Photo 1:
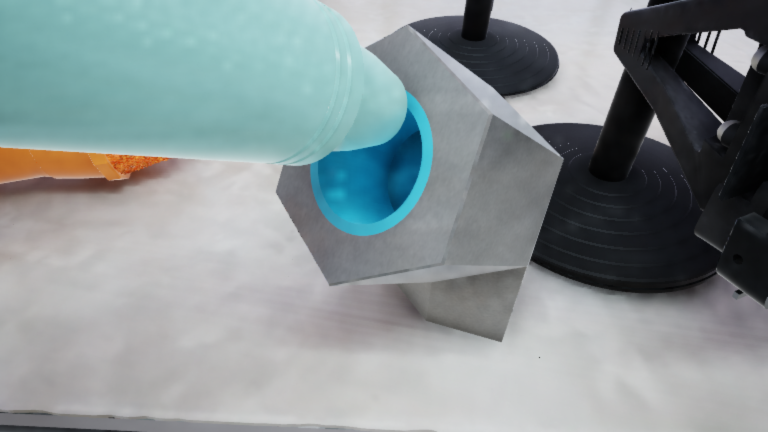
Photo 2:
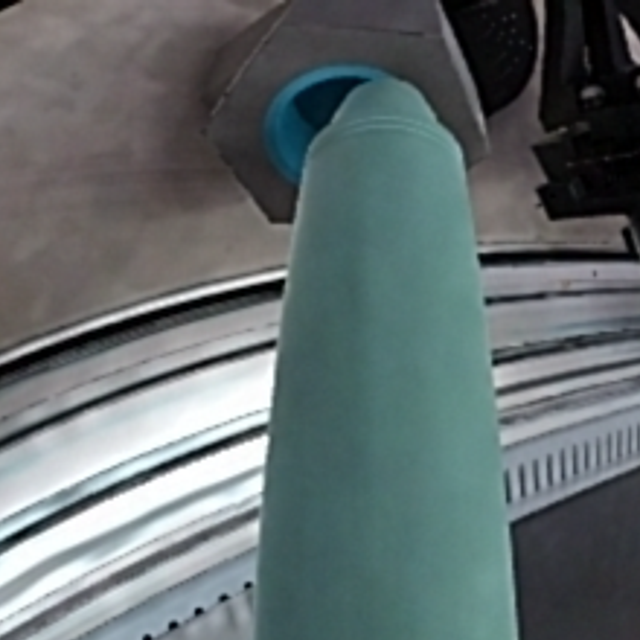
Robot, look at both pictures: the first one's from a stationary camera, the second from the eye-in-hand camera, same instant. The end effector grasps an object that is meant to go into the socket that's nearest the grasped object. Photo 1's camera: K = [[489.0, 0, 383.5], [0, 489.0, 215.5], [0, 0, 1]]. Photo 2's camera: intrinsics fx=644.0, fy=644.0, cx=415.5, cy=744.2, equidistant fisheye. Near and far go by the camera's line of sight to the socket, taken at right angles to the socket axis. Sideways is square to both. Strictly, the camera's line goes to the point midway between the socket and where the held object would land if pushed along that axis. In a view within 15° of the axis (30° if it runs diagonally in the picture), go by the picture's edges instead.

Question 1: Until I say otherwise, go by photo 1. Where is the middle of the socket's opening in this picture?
(366,158)
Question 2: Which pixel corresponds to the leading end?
(378,108)
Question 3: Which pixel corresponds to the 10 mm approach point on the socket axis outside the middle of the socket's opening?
(338,150)
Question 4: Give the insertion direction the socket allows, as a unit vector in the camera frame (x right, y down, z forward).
[0.59, 0.09, 0.81]
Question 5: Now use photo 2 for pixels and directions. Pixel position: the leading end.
(384,107)
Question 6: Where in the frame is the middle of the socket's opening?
(346,134)
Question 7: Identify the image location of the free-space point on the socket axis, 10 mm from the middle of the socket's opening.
(343,150)
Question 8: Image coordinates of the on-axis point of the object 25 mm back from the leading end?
(383,163)
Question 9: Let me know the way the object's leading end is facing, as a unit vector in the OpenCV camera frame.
[-0.02, -1.00, 0.08]
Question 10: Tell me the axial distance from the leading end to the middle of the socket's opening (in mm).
3.0
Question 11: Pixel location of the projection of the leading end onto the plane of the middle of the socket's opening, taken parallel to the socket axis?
(385,102)
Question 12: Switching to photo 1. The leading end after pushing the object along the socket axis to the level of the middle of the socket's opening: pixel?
(385,112)
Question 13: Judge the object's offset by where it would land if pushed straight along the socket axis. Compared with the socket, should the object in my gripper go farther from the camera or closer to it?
It should go farther from the camera.
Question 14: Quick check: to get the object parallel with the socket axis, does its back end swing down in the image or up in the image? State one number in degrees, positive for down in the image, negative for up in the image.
-5
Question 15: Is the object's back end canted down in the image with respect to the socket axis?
yes
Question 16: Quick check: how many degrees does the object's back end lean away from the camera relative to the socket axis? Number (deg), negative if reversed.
-6
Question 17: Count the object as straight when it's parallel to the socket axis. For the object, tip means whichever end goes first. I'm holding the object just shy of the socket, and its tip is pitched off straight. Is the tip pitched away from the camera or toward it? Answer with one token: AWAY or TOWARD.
AWAY
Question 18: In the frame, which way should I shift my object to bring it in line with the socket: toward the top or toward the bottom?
bottom
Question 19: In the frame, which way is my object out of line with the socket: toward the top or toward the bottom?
top
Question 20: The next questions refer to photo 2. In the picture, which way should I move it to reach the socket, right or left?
left
